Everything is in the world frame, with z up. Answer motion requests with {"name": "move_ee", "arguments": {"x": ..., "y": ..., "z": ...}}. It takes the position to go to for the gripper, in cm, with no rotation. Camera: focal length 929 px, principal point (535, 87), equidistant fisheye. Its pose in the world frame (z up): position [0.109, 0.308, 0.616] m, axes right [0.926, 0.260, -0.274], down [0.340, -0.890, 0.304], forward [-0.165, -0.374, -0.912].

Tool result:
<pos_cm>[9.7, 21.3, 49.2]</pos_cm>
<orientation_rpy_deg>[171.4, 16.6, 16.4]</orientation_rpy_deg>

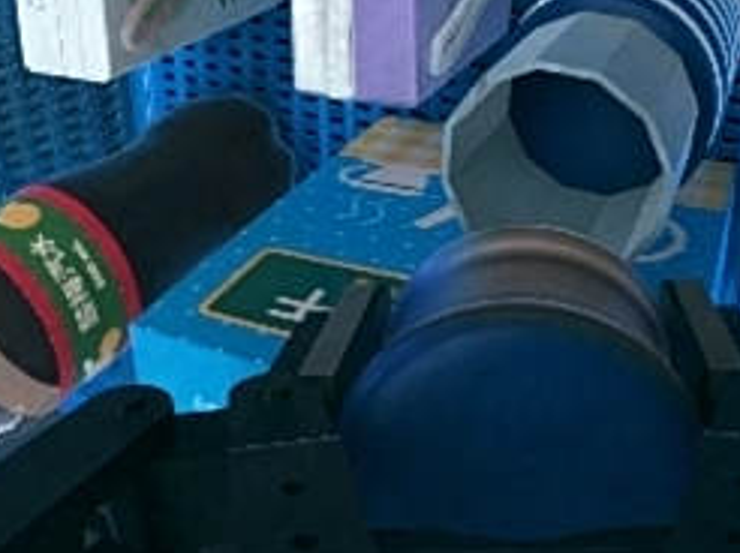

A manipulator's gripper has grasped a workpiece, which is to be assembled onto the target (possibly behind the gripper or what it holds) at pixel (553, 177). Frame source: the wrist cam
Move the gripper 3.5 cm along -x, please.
{"name": "move_ee", "arguments": {"x": 6.2, "y": 21.3, "z": 49.2}}

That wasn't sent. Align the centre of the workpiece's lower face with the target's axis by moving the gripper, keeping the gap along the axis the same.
{"name": "move_ee", "arguments": {"x": 9.0, "y": 23.9, "z": 49.2}}
